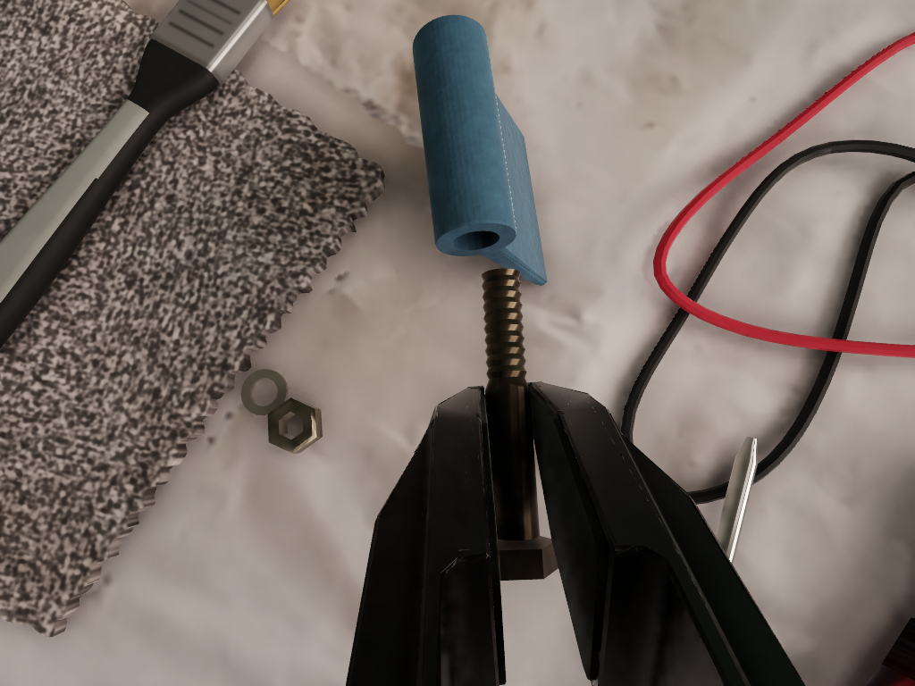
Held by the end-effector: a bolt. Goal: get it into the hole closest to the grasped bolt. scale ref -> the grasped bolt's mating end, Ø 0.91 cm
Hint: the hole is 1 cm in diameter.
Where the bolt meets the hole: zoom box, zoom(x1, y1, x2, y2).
zoom(340, 140, 640, 440)
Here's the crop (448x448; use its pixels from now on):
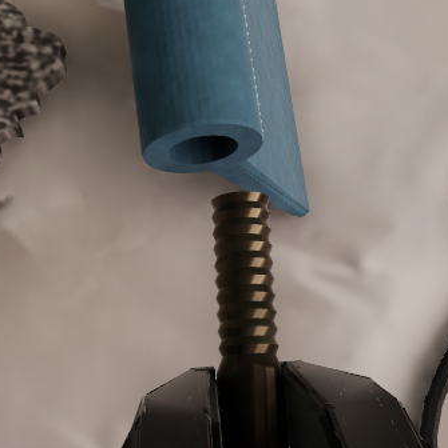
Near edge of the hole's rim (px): [200, 136]
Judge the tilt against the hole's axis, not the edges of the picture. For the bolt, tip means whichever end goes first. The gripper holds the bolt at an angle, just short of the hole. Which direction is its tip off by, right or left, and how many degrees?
Right, 4 degrees
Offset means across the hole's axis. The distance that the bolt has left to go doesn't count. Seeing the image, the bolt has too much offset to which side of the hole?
The right
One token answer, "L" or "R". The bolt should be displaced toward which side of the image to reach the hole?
L
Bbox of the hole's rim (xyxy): [168, 135, 238, 164]
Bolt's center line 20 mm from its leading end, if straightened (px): [259, 338]
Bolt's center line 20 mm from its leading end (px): [248, 339]
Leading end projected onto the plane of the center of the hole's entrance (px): [232, 152]
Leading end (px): [239, 201]
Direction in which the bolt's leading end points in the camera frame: [-0.04, -0.98, 0.18]
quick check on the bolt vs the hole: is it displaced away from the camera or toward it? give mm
away from the camera, 2 mm
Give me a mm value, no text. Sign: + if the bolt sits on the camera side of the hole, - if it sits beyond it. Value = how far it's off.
-2
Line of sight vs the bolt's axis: 72 degrees
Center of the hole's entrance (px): [203, 150]
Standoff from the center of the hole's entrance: 7 mm
